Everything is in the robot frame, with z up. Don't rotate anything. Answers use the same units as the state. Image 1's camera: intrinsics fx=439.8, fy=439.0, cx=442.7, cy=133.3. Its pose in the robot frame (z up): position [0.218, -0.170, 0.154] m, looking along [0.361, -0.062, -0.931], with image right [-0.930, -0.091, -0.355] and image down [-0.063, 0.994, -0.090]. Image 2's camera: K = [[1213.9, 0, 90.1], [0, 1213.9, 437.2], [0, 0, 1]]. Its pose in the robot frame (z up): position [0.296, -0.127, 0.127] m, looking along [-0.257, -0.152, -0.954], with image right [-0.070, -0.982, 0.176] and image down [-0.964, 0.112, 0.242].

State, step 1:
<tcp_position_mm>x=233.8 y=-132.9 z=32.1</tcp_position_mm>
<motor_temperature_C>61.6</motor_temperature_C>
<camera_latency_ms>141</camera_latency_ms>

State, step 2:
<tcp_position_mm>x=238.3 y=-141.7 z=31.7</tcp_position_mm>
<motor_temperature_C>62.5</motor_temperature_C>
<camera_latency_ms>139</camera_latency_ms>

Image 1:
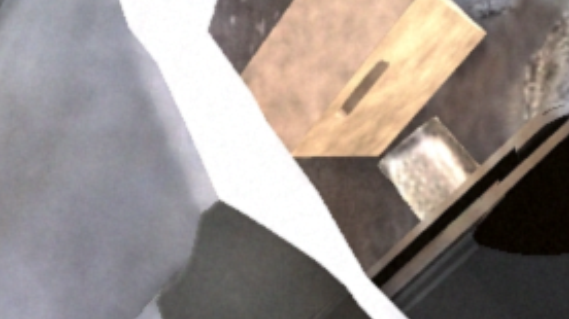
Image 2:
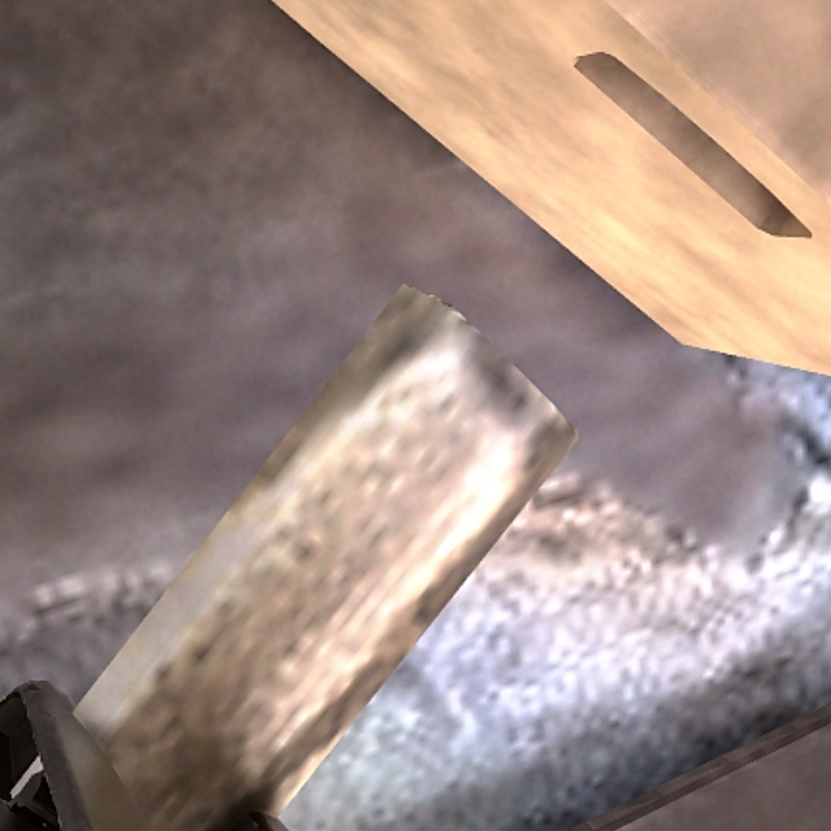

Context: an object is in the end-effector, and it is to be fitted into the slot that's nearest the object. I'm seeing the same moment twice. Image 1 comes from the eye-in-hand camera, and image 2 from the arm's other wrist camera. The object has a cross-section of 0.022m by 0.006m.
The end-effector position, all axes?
x=238.3 y=-141.7 z=31.7
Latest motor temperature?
62.5 C
